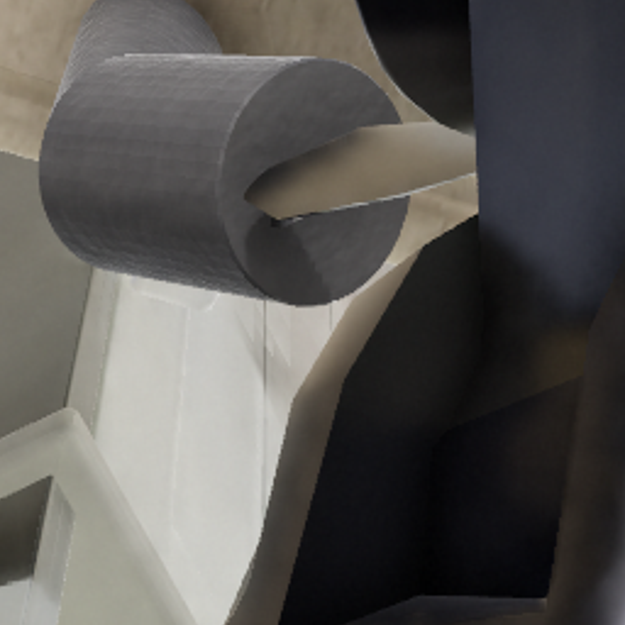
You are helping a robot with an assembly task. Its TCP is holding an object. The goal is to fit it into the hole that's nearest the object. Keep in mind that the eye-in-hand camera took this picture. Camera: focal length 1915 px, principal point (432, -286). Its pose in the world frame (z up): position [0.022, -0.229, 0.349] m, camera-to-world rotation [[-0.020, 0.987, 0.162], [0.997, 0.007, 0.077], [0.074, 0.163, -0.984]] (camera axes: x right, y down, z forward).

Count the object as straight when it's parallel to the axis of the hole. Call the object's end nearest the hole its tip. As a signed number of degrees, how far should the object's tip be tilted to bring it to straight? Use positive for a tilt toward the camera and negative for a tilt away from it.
+4°

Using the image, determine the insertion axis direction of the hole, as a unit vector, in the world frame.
[0.25, -0.58, -0.77]

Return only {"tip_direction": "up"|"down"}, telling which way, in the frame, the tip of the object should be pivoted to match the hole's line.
{"tip_direction": "up"}

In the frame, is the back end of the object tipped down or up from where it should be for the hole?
up

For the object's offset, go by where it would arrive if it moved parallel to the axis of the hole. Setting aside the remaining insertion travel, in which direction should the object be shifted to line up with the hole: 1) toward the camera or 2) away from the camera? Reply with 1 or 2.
2

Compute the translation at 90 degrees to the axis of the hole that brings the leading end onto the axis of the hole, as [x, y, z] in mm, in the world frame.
[3.0, 9.9, -6.5]

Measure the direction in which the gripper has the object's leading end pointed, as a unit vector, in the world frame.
[0.39, -0.53, -0.75]

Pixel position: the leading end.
(261, 181)

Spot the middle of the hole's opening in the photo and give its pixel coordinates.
(319, 181)

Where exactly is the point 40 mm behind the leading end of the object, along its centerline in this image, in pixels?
(441, 155)

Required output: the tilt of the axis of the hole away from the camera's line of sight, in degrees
37°

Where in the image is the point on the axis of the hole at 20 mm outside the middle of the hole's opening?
(411, 190)

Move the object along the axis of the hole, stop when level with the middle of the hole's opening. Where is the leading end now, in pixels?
(246, 180)

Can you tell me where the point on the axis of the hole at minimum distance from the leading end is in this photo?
(334, 182)
